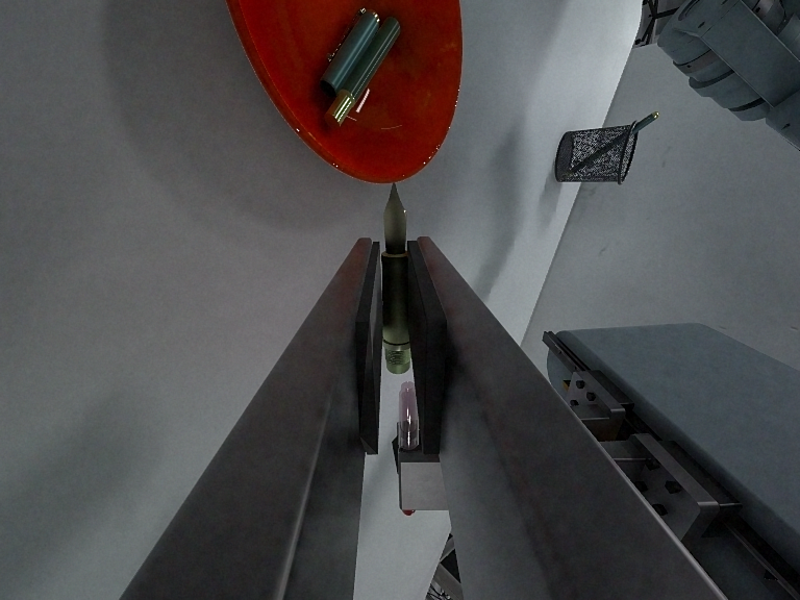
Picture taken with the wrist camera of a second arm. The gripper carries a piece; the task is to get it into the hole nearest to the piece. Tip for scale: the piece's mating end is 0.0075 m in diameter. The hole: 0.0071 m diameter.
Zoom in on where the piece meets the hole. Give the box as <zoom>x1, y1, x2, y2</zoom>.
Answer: <zoom>360, 330, 480, 450</zoom>
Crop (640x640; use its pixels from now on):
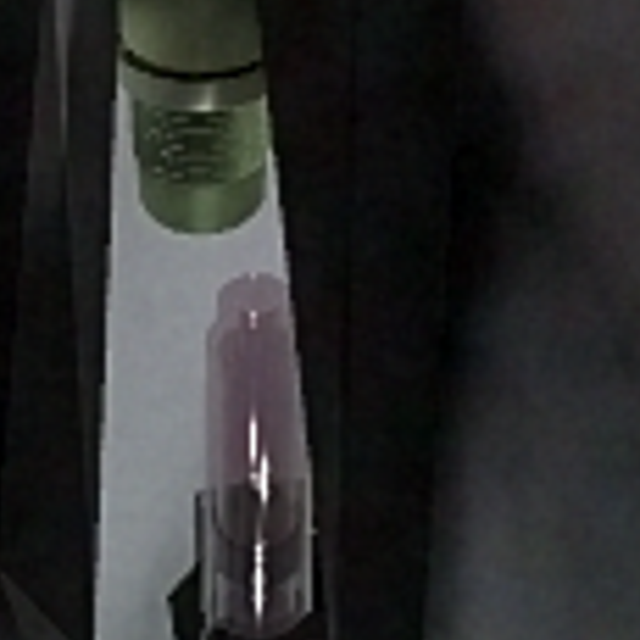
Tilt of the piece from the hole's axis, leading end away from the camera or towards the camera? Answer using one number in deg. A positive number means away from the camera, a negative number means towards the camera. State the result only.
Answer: 0
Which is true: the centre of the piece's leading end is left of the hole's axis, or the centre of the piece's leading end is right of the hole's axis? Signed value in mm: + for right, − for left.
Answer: 3.6
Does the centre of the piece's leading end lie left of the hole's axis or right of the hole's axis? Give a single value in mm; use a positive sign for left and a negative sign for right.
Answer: -3.6
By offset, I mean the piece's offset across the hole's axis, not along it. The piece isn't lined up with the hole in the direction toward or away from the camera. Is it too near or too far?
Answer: Too near
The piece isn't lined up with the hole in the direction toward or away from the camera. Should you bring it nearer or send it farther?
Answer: Farther
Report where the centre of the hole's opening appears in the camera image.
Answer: [202, 197]
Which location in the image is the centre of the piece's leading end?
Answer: [257, 300]
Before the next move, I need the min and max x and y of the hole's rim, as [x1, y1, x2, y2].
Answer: [148, 164, 256, 231]
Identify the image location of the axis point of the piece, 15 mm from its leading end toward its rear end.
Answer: [257, 468]
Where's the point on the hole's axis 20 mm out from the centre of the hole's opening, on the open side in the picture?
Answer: [207, 426]
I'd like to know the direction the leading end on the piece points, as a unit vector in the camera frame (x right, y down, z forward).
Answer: [-0.01, -0.91, -0.41]
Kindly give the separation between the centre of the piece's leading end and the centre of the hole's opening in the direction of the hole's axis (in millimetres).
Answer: 6.7
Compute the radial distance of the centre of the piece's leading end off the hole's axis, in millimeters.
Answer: 4.3
